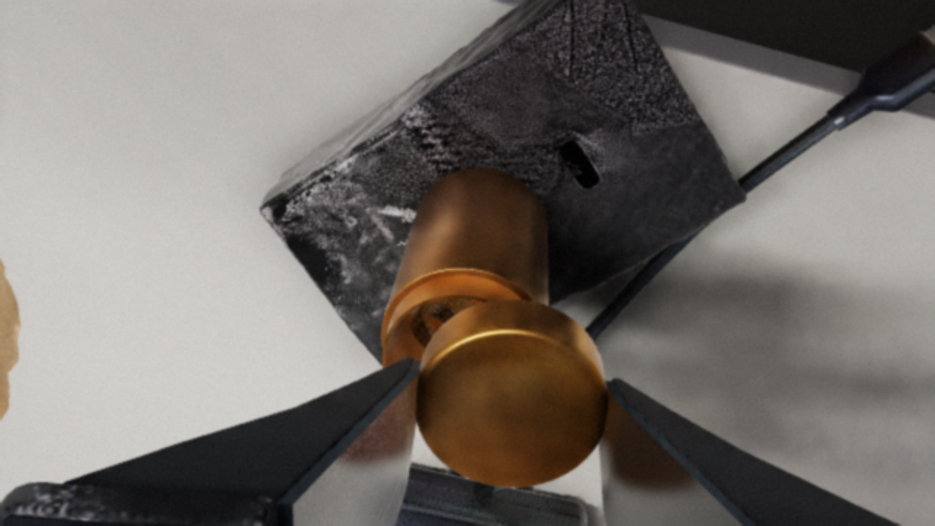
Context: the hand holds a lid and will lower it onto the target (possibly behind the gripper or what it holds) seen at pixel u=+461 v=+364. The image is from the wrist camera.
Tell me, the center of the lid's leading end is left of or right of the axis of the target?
Right
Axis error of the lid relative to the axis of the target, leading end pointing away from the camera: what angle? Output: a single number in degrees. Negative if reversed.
3
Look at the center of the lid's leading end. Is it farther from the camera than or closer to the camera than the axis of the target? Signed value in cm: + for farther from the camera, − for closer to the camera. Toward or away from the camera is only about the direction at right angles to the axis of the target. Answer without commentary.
-0.27
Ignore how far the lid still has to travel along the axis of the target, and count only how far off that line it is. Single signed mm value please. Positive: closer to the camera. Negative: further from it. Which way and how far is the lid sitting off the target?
2.7
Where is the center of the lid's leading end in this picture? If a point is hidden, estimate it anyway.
[511, 380]
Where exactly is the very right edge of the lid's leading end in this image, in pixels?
[603, 388]
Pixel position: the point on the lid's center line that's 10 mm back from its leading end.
[510, 411]
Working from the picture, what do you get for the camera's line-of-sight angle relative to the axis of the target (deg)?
35 degrees
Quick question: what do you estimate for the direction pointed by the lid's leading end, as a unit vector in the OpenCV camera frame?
[0.06, -0.43, 0.90]
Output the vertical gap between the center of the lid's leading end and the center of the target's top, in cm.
0.71 cm
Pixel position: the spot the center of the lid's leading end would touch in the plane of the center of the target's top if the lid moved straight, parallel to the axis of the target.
[512, 358]
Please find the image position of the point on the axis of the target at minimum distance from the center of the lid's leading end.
[457, 386]
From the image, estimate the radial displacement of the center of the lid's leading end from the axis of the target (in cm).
1.00 cm
